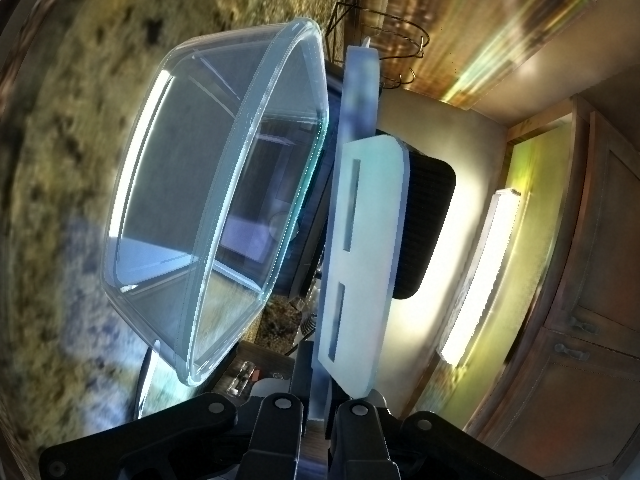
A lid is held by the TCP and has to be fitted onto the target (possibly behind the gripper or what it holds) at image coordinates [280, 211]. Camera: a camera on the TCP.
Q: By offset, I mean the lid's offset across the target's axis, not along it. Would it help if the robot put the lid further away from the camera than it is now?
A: No

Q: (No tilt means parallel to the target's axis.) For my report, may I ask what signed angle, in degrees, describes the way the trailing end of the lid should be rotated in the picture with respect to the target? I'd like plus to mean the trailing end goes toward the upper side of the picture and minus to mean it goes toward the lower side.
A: -13°

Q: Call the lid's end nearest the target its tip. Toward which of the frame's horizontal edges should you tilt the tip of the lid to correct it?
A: Toward the top edge

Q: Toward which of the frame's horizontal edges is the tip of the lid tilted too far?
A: Toward the bottom edge
